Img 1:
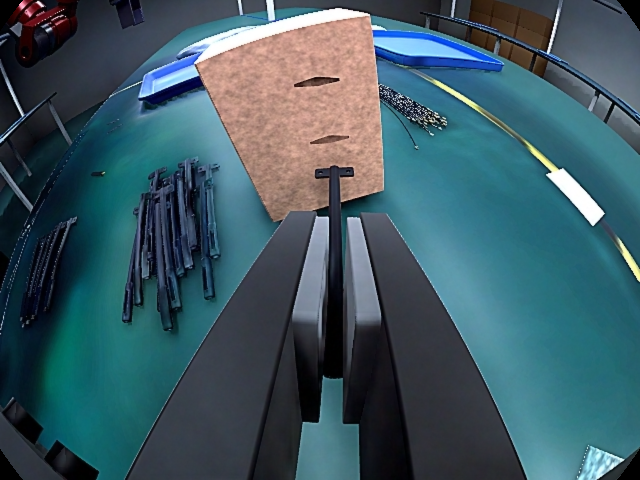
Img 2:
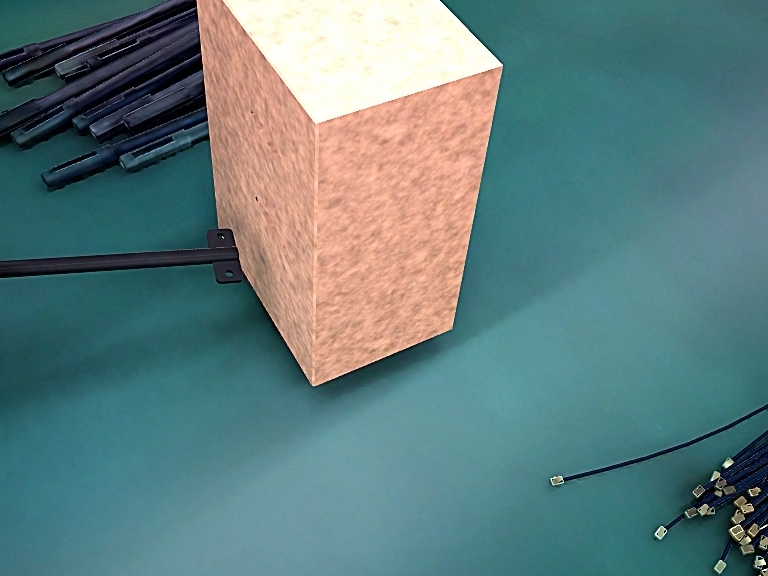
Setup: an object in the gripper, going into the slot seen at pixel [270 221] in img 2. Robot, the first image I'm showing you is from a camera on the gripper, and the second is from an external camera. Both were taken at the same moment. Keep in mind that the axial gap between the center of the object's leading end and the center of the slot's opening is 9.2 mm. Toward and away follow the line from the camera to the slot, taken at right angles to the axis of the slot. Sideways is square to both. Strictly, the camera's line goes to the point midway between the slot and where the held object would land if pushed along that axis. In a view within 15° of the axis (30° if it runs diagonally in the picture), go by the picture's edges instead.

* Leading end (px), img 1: (334, 168)
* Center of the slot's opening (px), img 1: (329, 139)
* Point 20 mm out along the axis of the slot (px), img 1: (340, 163)
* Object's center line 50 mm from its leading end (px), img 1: (335, 244)
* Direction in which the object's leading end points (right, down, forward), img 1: [0.03, -0.71, 0.70]
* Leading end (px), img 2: (237, 254)
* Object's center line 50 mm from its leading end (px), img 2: (47, 266)
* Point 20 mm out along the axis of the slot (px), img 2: (200, 245)
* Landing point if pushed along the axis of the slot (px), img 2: (268, 243)
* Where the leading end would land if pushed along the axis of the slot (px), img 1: (329, 157)

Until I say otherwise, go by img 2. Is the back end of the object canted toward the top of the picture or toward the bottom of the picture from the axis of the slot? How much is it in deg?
Up, 15°

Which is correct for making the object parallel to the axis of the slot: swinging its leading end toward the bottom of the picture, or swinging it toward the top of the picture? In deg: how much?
Up, 15°

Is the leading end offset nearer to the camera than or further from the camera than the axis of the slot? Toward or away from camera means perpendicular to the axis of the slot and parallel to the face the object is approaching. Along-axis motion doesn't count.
Further

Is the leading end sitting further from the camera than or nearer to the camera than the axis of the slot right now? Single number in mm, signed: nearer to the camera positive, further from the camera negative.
-9

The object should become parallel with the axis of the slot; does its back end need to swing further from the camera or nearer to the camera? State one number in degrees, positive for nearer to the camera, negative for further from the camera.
0
